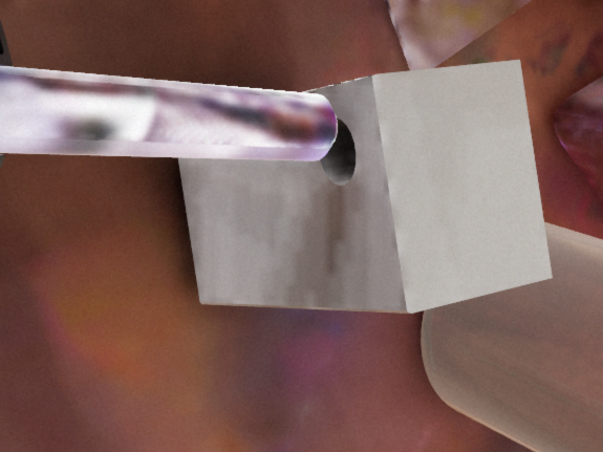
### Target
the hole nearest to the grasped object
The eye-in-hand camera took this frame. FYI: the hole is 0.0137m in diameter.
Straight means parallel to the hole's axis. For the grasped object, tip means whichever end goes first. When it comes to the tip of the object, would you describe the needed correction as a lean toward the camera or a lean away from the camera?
Toward
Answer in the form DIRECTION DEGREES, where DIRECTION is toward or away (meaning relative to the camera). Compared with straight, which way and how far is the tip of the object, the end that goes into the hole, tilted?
away 4
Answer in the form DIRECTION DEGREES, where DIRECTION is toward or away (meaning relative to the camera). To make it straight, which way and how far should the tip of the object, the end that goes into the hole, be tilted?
toward 4
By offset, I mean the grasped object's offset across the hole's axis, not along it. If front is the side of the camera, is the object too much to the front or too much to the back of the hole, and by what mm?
Too much to the front, 6 mm.
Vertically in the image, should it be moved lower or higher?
Lower
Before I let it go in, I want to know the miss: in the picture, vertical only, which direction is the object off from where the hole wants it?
Up
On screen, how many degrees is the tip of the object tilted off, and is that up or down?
9°, down
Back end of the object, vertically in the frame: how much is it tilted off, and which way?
9°, up
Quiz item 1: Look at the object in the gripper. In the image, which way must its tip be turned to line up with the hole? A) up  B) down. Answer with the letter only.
A
